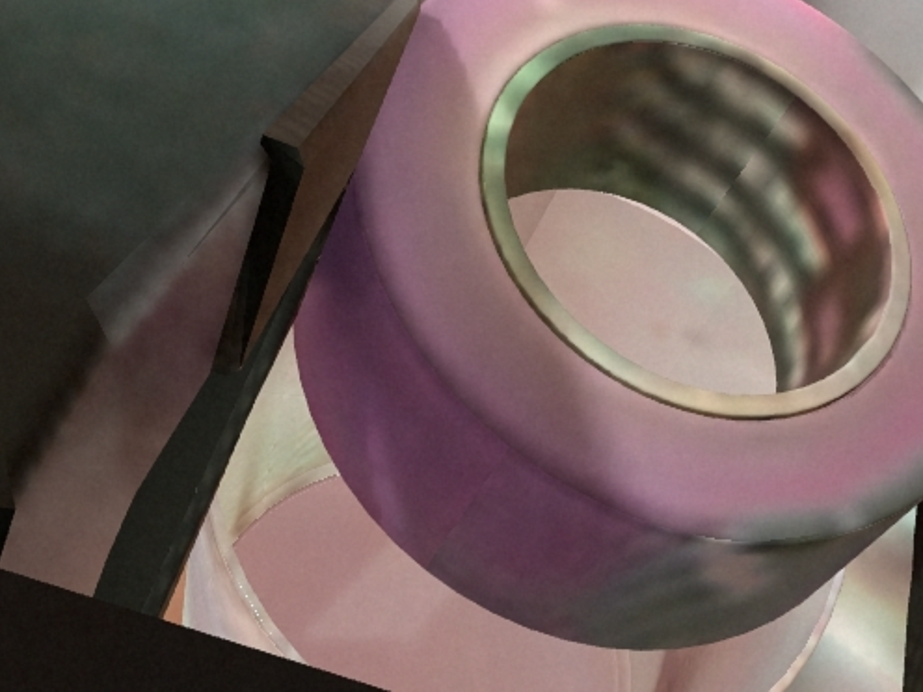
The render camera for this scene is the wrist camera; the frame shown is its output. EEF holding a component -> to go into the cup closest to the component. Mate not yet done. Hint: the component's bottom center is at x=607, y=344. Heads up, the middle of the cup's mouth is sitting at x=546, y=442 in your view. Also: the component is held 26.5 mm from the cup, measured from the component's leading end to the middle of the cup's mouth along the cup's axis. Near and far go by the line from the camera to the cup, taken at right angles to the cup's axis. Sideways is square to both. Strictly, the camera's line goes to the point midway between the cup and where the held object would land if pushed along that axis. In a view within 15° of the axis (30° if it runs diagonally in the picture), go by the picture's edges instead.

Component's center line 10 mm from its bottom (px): x=662, y=267
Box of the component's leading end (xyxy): [291, 92, 887, 652]
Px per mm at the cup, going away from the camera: 10.7
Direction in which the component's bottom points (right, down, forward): [-0.38, 0.57, 0.73]
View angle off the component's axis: 36.2°
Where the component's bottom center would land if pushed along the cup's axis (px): x=509, y=505

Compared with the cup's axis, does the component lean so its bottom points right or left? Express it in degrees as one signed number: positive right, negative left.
-2.6

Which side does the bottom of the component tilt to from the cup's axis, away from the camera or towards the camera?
Towards

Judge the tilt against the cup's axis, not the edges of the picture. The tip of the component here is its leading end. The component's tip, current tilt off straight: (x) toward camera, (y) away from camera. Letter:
x

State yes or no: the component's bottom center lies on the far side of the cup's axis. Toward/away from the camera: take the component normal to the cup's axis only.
No
